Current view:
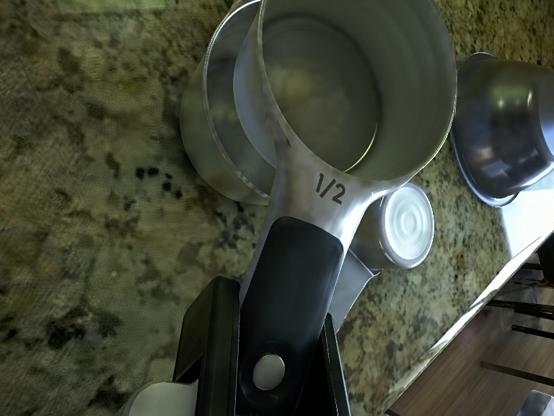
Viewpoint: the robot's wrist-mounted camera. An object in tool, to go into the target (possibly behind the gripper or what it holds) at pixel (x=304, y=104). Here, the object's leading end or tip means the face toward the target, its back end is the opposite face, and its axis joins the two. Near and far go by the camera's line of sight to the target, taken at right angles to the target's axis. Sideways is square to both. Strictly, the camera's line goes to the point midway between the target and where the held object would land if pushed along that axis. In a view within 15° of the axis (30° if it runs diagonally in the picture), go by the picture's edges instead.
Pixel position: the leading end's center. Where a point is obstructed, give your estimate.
(313,99)
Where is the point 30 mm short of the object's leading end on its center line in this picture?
(362,68)
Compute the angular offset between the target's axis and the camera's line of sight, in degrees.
41°
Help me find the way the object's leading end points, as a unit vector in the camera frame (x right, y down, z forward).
[-0.40, 0.03, 0.91]
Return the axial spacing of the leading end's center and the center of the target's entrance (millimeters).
7.3 mm
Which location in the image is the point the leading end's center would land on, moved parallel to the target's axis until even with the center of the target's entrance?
(302,105)
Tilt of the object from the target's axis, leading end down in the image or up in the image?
Down
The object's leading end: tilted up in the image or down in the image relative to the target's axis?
Down
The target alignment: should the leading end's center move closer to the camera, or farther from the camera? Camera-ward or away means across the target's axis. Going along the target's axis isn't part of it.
Farther
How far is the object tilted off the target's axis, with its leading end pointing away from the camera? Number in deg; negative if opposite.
8
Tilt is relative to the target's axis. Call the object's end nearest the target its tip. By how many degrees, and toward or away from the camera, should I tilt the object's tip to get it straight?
8 degrees, toward the camera.
